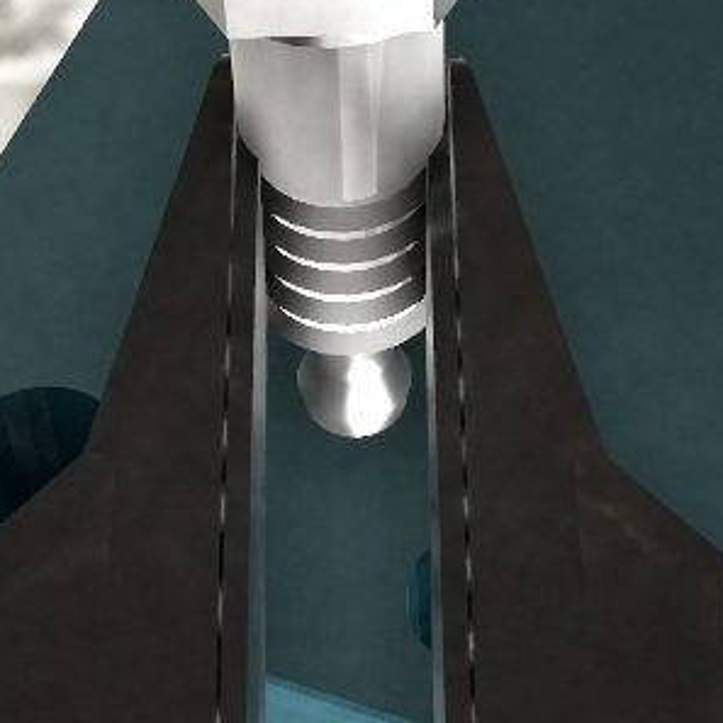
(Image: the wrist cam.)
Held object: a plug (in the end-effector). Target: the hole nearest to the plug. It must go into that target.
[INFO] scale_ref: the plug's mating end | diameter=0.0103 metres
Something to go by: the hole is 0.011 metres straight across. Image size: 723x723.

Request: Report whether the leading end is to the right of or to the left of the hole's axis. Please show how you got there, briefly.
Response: Leading end at [355, 397], hole at [499, 597]
Gap along the axis ≈ 14.5 mm
Pushed straight in, it lands at [367, 547]
Its miss has a component of 130.1 px to the left
Scale that way ≈ 16.89 px/mm
Offset = 130.1 / 16.89 = 7.7 mm
=> Left
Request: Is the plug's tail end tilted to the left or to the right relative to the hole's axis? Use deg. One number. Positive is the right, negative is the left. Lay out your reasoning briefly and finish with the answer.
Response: Leading end at [355, 397]
20 mm back along its center line: [342, 151]
If it were straight, that would be at [337, 154]
The difference has a component of 5.0 px to the right
At about 19.72 px/mm, that's 5.0 / 19.72 = 0.3 mm
Its tail end leans asin(0.3 / 20) = 1° that way, so its leading end points to the left
=> 1
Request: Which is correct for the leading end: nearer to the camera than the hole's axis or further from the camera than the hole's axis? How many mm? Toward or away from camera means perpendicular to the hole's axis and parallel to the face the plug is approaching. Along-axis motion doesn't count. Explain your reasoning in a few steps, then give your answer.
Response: Leading end at [355, 397], hole at [499, 597]
Gap along the axis ≈ 14.5 mm
Pushed straight in, it lands at [367, 547]
Its miss has a component of 55.4 px further from the camera
Scale that way ≈ 13.87 px/mm
Offset = 55.4 / 13.87 = 4.0 mm
=> Further, 4.0 mm
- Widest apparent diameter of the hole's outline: 190 px
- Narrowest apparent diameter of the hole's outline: 156 px
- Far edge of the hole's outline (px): [494, 520]
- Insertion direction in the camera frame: [0.09, 0.62, 0.78]
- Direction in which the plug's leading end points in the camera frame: [0.07, 0.63, 0.77]
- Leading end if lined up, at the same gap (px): [497, 448]
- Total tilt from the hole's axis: 1 degree
